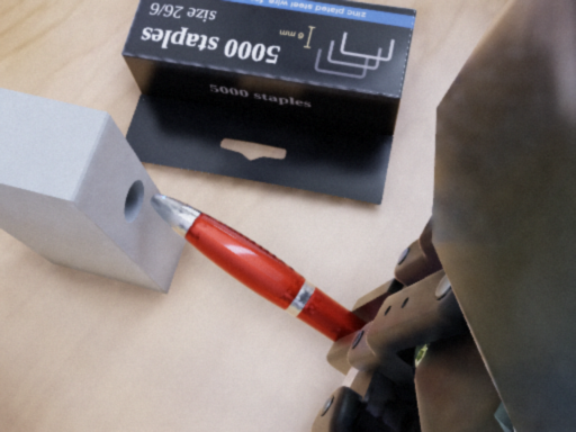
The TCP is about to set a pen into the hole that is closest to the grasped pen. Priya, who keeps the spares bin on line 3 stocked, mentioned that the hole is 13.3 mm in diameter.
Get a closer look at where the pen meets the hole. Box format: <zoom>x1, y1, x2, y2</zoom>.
<zoom>60, 120, 270, 330</zoom>
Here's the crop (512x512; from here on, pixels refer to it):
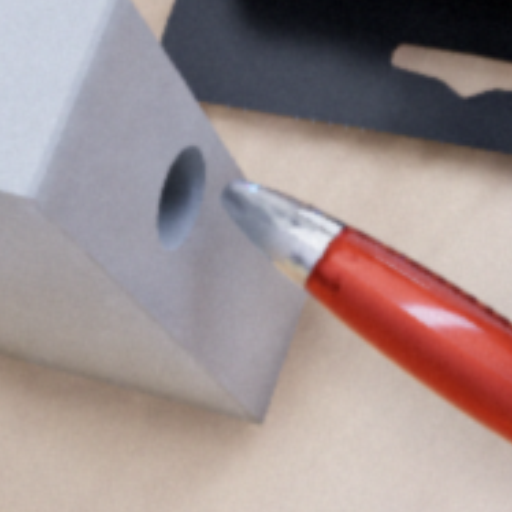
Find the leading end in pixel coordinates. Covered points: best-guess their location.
(226, 189)
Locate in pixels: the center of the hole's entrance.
(182, 198)
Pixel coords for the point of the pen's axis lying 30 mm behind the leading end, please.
(424, 323)
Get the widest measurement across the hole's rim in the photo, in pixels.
107 px
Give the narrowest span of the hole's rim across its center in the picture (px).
42 px
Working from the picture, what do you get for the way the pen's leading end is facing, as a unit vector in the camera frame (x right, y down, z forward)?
[-0.83, -0.56, -0.01]
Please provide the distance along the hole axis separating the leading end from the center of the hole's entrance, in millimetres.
3.0 mm
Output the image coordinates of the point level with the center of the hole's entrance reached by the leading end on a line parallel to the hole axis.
(203, 183)
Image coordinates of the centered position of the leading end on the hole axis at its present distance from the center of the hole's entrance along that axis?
(205, 203)
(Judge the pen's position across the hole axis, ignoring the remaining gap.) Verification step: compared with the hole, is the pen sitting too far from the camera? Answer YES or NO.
YES
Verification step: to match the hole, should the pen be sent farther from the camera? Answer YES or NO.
NO
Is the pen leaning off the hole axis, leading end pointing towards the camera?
yes
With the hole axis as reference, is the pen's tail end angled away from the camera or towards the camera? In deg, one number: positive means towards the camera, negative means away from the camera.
-9.7
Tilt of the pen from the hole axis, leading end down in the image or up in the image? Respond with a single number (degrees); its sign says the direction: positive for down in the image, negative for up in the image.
-20.3
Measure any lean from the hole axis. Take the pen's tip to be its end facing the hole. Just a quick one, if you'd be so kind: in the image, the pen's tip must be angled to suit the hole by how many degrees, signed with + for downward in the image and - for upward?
+20.3°
